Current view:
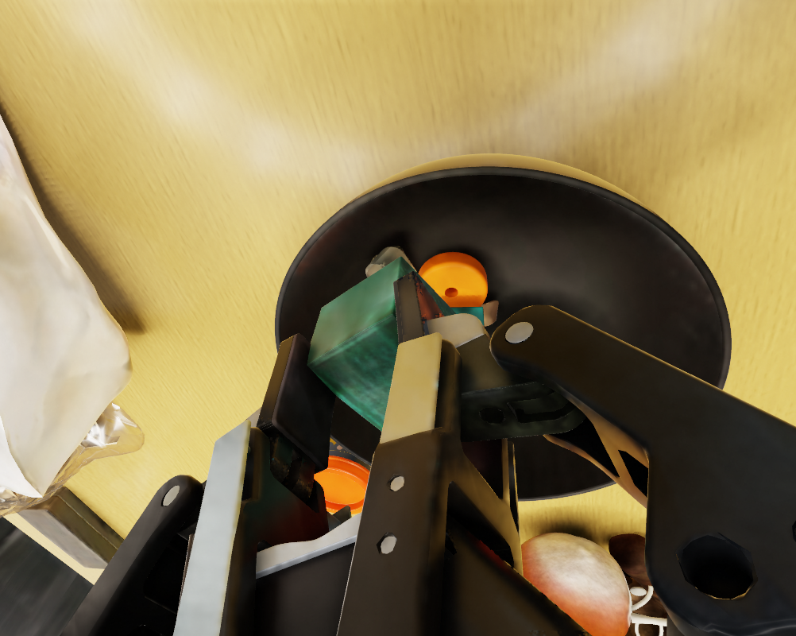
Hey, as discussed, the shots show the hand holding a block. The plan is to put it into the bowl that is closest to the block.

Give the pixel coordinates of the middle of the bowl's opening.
[476, 378]

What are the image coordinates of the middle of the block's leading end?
[396, 317]

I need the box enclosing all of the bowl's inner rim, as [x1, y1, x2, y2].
[280, 175, 723, 497]

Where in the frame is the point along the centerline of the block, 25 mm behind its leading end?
[392, 369]

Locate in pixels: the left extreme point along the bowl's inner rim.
[278, 346]

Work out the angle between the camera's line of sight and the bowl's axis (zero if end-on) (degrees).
45°

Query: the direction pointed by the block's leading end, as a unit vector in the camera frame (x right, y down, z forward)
[0.08, -0.63, 0.78]

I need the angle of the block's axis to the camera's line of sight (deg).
39°

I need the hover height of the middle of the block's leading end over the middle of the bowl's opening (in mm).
10 mm

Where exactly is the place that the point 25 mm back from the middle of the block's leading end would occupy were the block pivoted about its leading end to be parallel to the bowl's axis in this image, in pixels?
[382, 367]

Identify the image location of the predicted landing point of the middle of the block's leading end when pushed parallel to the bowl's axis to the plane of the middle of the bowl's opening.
[400, 300]

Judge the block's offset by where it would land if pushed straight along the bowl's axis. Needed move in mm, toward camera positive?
-33 mm

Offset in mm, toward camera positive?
33 mm

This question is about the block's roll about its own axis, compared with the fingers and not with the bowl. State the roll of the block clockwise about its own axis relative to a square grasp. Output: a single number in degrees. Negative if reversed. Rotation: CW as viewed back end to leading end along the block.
-9

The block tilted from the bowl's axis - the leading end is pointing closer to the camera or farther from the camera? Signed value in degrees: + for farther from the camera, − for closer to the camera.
0
